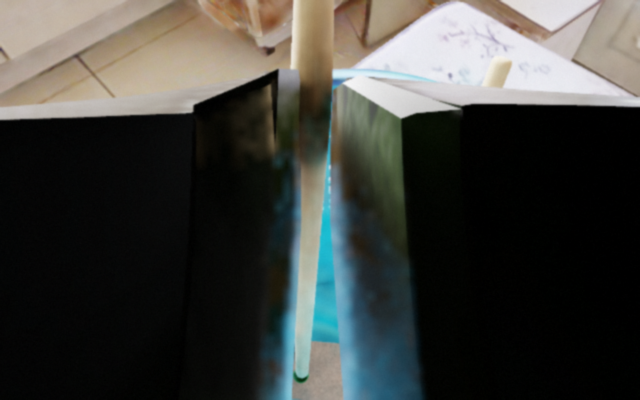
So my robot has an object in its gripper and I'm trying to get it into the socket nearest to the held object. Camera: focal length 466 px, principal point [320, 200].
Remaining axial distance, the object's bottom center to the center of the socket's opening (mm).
Unclear from nearly end-on: about 7 to 33 mm. A look from the side would help.
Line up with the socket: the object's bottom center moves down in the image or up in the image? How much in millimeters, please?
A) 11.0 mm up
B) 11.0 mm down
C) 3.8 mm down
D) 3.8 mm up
D
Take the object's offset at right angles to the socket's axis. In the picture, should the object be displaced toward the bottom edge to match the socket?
No
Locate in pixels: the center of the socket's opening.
[300, 374]
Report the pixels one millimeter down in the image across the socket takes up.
2.1
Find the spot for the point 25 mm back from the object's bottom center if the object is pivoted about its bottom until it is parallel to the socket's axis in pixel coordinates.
[297, 360]
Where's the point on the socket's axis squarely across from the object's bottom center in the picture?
[296, 363]
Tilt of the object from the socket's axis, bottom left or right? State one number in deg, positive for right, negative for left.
-4
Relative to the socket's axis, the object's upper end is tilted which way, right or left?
Right
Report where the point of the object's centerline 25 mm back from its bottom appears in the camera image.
[302, 358]
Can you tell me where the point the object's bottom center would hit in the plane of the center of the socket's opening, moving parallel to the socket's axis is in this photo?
[305, 383]
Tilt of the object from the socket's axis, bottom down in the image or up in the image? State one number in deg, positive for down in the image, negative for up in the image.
1
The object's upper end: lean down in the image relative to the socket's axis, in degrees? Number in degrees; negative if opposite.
-1
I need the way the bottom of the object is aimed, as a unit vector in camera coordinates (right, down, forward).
[-0.04, 0.52, 0.85]
